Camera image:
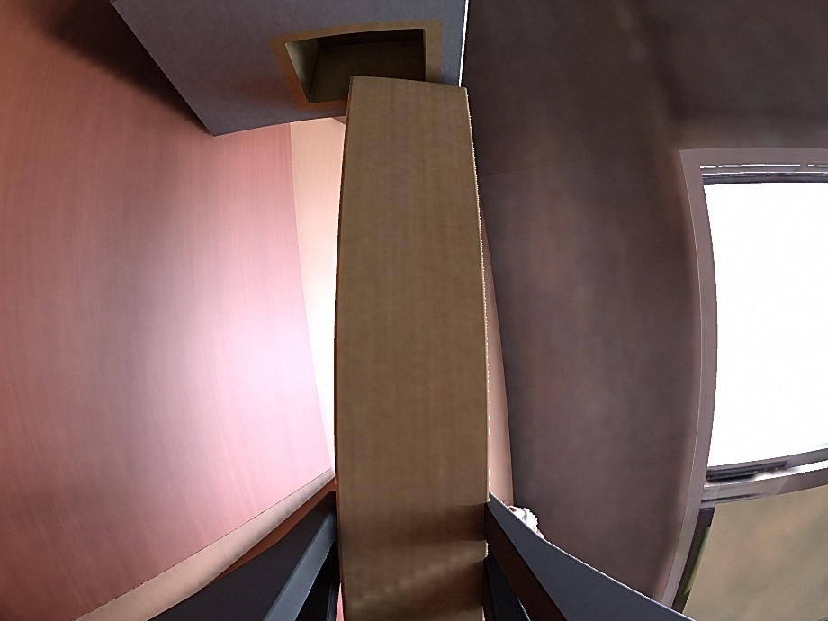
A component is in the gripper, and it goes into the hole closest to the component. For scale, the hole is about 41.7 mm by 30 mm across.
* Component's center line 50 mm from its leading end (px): (404, 229)
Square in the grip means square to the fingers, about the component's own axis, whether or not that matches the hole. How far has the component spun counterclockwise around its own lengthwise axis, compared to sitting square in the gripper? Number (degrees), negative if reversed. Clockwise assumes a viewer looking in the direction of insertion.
-9
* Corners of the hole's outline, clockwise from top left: (284, 43), (425, 28), (426, 95), (308, 104)
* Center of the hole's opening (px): (360, 67)
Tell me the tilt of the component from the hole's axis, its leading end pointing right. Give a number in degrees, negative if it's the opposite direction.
0
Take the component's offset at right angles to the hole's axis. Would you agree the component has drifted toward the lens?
No
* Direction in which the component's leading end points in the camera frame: [-0.01, -0.99, 0.15]
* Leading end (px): (403, 104)
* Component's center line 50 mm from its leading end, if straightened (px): (404, 228)
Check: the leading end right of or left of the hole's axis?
Right
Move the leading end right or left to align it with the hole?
Left
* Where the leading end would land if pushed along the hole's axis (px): (403, 102)
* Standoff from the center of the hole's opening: 1.3 mm
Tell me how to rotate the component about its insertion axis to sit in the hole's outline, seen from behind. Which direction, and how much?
Counterclockwise, 12 degrees
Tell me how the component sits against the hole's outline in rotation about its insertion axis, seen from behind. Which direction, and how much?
Clockwise, 12 degrees
